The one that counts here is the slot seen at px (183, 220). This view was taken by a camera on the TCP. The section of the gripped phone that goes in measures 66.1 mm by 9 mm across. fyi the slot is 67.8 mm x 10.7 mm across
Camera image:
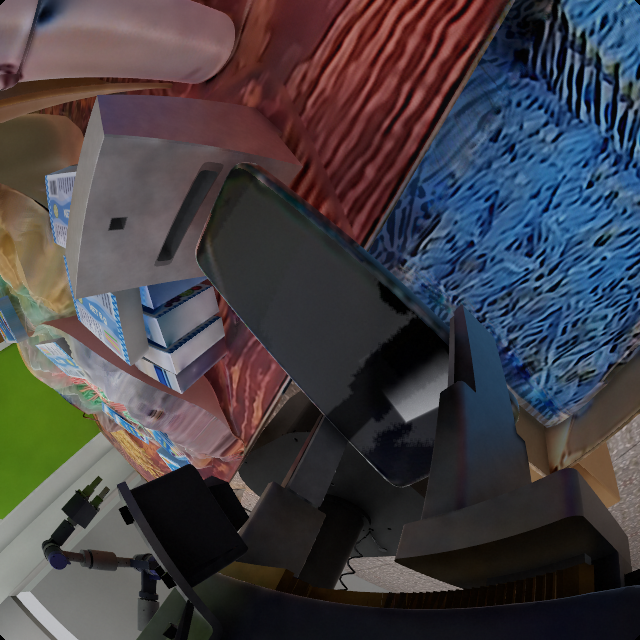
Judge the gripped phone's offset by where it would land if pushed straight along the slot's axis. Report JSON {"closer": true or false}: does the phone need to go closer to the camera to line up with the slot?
{"closer": false}

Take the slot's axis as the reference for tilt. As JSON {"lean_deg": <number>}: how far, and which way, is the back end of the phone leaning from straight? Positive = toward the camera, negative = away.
{"lean_deg": -2}

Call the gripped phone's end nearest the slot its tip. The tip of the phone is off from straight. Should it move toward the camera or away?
away

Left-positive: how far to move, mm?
17.1 mm

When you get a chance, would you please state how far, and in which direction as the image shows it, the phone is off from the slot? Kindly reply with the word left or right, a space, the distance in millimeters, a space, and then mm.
right 17.1 mm

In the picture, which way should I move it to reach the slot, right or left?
left

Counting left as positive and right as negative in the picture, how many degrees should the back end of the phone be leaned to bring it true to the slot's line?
13°

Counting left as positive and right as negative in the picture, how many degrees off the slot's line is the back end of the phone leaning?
-13°
